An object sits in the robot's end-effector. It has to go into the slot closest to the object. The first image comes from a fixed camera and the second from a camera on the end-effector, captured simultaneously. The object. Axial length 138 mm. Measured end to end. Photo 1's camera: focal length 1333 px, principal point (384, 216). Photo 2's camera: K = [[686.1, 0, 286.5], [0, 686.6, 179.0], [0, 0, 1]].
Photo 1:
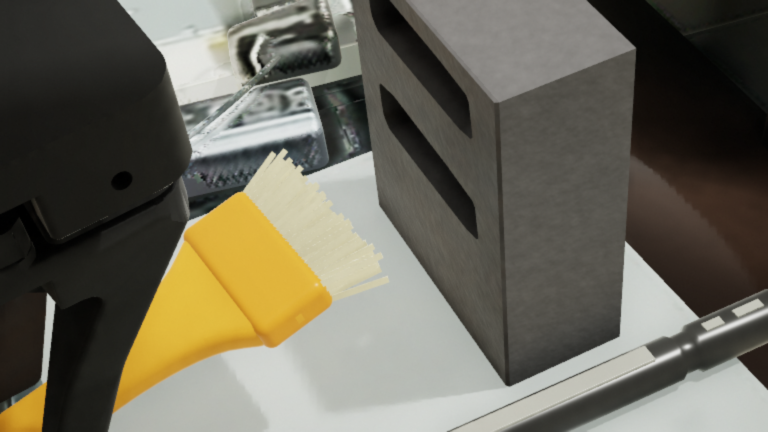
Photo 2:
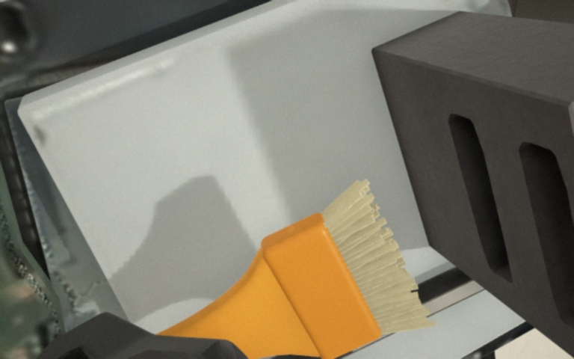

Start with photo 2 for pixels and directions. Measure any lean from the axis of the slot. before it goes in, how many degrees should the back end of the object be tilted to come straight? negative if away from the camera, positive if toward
+15°
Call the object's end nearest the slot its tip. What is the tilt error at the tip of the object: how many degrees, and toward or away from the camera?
15° toward the camera
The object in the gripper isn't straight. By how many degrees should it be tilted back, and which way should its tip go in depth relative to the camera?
15°, tip away from the camera
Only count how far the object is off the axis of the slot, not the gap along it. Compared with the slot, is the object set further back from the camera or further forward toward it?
Further back
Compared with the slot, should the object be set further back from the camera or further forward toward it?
Further forward
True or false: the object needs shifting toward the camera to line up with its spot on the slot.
True
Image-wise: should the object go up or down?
Up
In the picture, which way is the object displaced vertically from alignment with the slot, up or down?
Down
